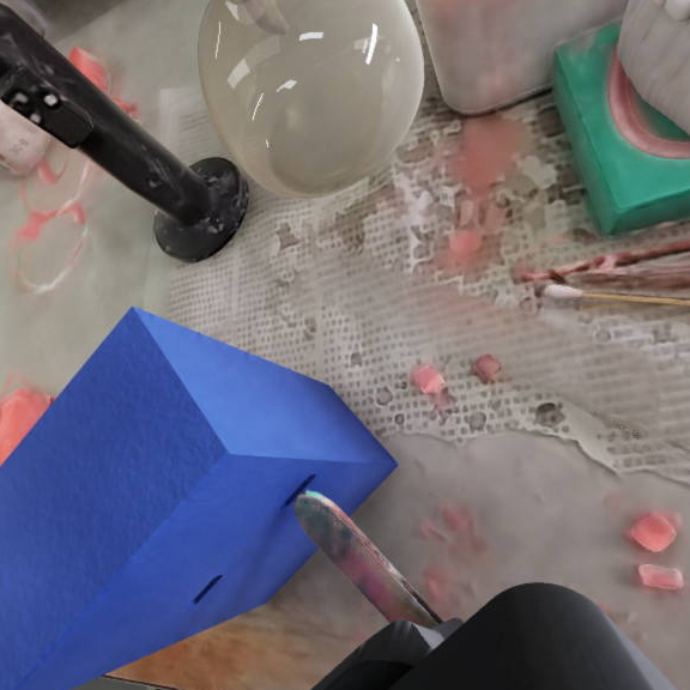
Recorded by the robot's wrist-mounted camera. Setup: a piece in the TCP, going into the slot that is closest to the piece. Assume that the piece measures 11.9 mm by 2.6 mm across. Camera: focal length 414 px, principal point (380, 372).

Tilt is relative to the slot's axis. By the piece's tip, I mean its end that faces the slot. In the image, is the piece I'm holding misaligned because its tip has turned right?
No
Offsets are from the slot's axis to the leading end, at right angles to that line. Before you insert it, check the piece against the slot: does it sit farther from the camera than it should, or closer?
Closer
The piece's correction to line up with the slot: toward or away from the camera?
Away
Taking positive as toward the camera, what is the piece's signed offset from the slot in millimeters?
+2.5 mm
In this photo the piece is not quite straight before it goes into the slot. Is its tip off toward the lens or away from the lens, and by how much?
Toward the lens, 21°
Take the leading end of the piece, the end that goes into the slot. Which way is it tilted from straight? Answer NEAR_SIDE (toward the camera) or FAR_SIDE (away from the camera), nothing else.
NEAR_SIDE
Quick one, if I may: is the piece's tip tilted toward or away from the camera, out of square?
Toward
